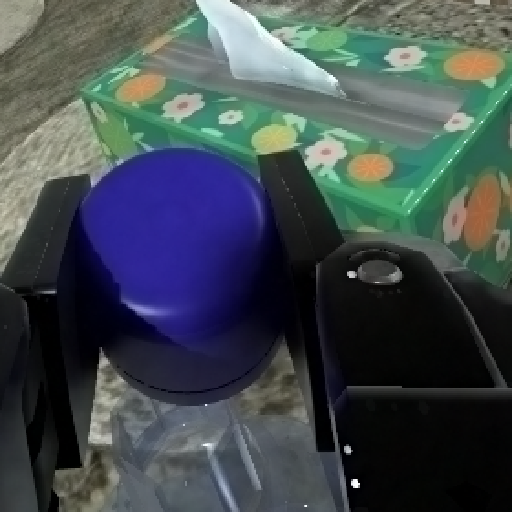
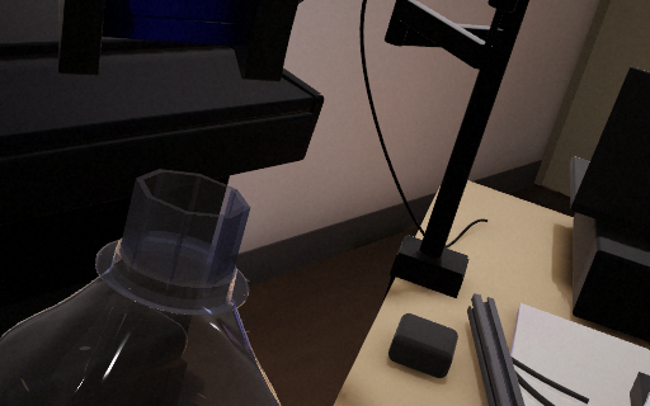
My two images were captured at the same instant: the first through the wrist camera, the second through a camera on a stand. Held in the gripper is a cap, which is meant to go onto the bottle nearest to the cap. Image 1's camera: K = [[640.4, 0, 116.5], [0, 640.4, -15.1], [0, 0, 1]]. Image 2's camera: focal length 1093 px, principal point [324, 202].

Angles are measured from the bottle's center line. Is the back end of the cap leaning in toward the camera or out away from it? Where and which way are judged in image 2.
away
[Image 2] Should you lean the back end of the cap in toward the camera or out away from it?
toward
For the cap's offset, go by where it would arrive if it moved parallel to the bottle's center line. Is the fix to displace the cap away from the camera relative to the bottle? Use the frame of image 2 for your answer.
No
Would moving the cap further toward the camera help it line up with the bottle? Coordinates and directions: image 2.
Yes
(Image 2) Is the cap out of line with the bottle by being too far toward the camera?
No
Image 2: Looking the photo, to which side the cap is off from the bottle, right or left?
Left
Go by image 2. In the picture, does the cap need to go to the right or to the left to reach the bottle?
It needs to go to the right.
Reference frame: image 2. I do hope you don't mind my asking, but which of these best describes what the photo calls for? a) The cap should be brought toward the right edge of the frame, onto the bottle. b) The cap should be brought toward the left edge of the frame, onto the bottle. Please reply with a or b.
a
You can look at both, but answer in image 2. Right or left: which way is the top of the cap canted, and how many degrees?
Left, 11 degrees
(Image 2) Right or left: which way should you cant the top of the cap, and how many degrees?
Right, 11 degrees
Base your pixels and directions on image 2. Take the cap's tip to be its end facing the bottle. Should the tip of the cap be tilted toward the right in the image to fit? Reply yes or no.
no
